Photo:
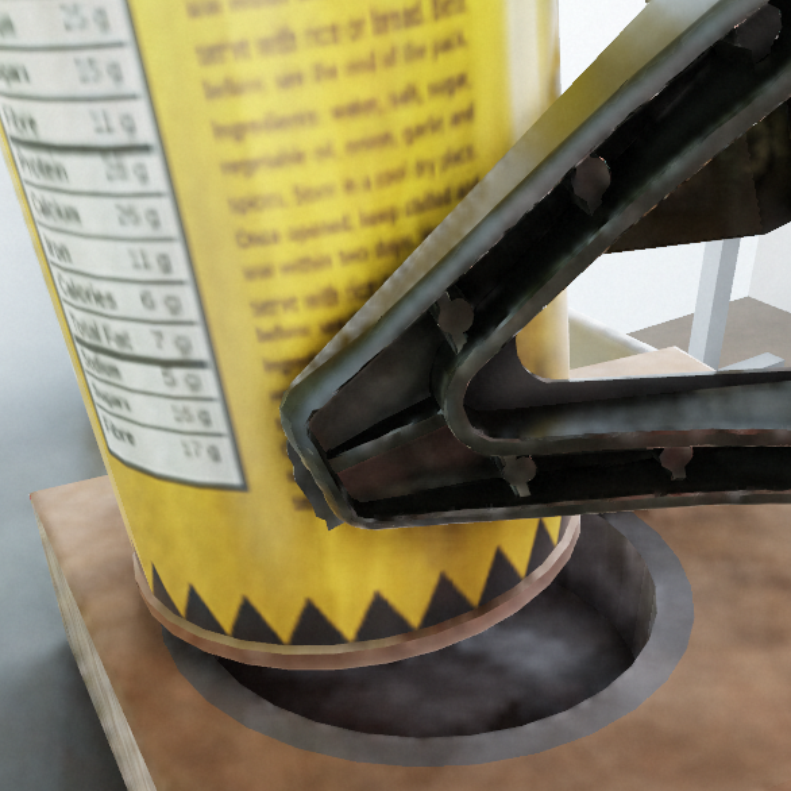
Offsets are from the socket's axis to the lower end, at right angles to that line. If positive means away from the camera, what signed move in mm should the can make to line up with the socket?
-4.8 mm

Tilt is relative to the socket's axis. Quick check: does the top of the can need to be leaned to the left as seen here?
No.

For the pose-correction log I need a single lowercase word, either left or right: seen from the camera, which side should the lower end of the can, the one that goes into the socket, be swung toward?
left

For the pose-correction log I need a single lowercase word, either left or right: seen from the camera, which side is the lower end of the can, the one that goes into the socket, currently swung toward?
right

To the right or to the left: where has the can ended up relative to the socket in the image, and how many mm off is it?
To the left, 8.1 mm

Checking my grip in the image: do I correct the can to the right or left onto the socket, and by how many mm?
Right, 8.1 mm
